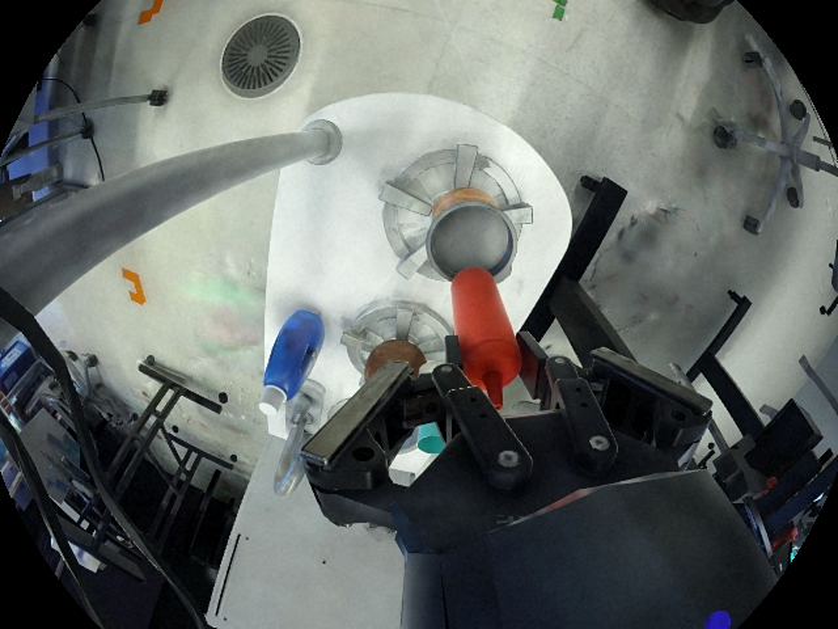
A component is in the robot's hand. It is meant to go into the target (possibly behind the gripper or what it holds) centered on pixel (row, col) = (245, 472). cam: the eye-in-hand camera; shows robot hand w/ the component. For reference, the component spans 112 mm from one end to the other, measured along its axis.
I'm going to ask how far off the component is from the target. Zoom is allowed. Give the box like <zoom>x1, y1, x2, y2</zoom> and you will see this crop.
<zoom>290, 100, 600, 410</zoom>
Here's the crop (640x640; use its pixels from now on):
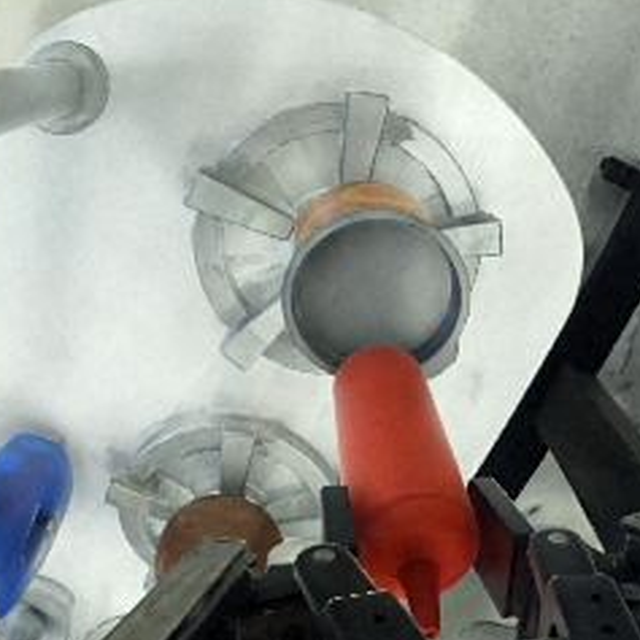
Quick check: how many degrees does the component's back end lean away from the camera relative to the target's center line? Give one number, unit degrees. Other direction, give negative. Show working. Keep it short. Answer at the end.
If it were straight, the component would be seen about 30° from end-on
It's seen about 30° from end-on
Its back end leans 30 - 30 = 0°
Answer: 0
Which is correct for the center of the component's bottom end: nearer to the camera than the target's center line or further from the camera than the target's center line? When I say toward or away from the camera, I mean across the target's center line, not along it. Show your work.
Leading end at (379, 387), target at (377, 301)
Gap along the axis ≈ 3.7 mm
Pushed straight in, it lands at (378, 382)
Its miss has a component of 78.6 px further from the camera
Scale that way ≈ 2.54 px/mm
Offset = 78.6 / 2.54 = 30.9 mm
Answer: further
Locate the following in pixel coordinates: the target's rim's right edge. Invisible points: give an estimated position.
(459, 281)
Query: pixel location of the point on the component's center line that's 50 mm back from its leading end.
(397, 469)
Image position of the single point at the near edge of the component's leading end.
(368, 346)
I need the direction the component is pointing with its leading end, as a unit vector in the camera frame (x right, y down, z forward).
[0.04, -0.56, 0.83]
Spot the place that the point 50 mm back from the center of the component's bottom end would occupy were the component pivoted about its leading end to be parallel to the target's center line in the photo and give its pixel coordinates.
(396, 468)
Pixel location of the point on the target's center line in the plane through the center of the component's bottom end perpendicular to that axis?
(378, 305)
